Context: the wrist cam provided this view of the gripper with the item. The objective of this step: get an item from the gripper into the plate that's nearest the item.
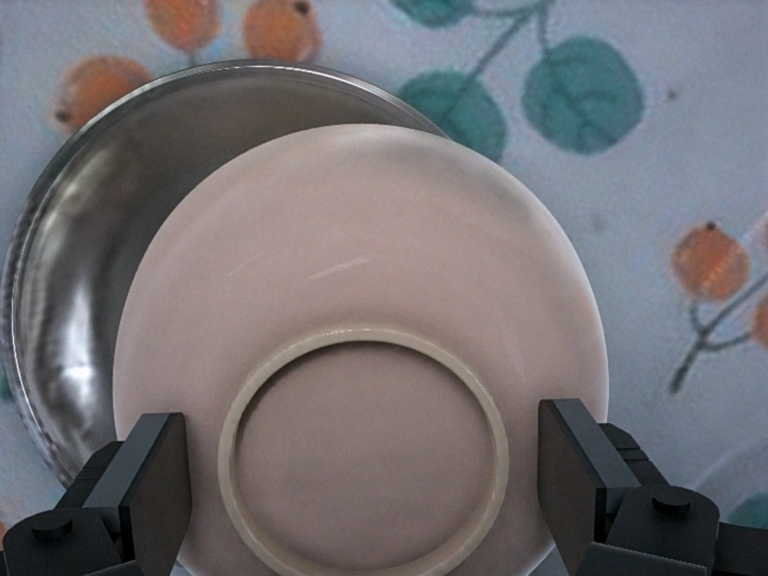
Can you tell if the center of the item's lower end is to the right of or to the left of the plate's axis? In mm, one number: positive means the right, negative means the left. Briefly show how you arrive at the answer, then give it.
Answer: Leading end at (362, 365), plate at (262, 333)
Gap along the axis ≈ 12.0 mm
Pushed straight in, it lands at (364, 354)
Its miss has a component of 102.3 px to the right
Scale that way ≈ 3.75 px/mm
Offset = 102.3 / 3.75 = 27.3 mm
So: 27.3
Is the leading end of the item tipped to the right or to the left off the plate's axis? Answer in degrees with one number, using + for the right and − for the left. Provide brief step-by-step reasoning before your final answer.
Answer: Leading end at (362, 365)
50 mm back along its center line: (363, 448)
If it were straight, that would be at (348, 426)
The difference has a component of 14.9 px to the right
At about 5.23 px/mm, that's 14.9 / 5.23 = 2.8 mm
Its tail end leans asin(2.8 / 50) = 3° that way, so its leading end points to the left
So: -3
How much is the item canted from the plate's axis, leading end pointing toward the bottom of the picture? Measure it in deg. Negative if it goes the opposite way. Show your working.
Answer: Leading end at (362, 365)
50 mm back along its center line: (363, 448)
If it were straight, that would be at (348, 426)
The difference has a component of 21.7 px toward the bottom of the picture
At about 5.05 px/mm, that's 21.7 / 5.05 = 4.3 mm
Its tail end leans asin(4.3 / 50) = 5° that way, so its leading end points toward the top of the picture
So: -5
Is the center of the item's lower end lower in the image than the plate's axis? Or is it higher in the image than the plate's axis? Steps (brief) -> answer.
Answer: Leading end at (362, 365), plate at (262, 333)
Gap along the axis ≈ 12.0 mm
Pushed straight in, it lands at (364, 354)
Its miss has a component of 20.7 px toward the bottom of the picture
Scale that way ≈ 3.68 px/mm
Offset = 20.7 / 3.68 = 5.6 mm
So: lower
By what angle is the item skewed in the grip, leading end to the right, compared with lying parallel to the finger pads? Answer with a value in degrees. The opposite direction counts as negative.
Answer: 0
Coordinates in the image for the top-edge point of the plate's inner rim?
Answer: (256, 74)
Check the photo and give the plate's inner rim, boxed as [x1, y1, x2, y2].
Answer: [14, 76, 512, 568]
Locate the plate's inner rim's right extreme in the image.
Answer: (515, 334)
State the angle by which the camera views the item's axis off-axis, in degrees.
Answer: 18
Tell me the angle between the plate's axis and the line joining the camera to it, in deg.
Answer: 15
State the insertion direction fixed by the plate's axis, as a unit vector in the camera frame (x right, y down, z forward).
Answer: [0.03, -0.14, 0.99]
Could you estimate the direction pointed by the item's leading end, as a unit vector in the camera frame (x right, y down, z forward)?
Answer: [-0.03, -0.22, 0.97]
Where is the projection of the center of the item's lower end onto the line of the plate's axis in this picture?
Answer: (254, 342)
